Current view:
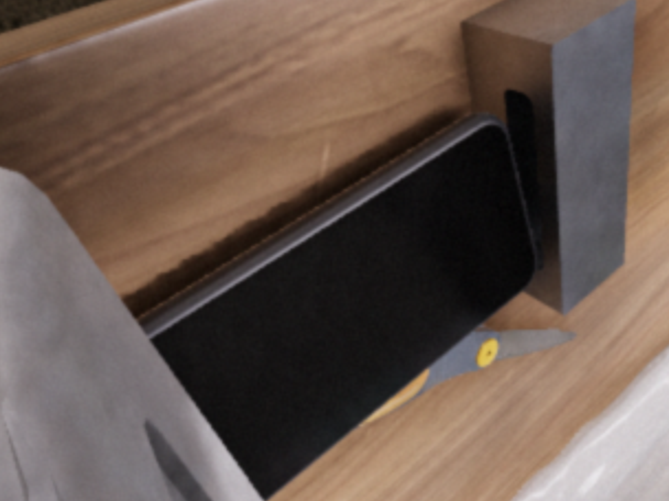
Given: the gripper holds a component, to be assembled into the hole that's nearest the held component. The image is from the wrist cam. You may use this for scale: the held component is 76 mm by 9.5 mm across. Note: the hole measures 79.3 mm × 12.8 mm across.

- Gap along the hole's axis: 1.9 mm
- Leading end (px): (518, 194)
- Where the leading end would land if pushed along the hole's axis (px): (521, 191)
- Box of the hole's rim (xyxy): [504, 89, 543, 269]
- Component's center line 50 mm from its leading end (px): (417, 266)
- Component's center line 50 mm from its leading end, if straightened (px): (418, 265)
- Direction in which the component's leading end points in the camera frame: [0.74, -0.53, 0.42]

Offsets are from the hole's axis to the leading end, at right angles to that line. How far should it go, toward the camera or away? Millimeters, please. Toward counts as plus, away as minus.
+3.3 mm

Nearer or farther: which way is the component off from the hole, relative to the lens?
Farther
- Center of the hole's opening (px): (525, 188)

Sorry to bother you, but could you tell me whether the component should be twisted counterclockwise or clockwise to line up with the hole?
Clockwise
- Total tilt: 1°
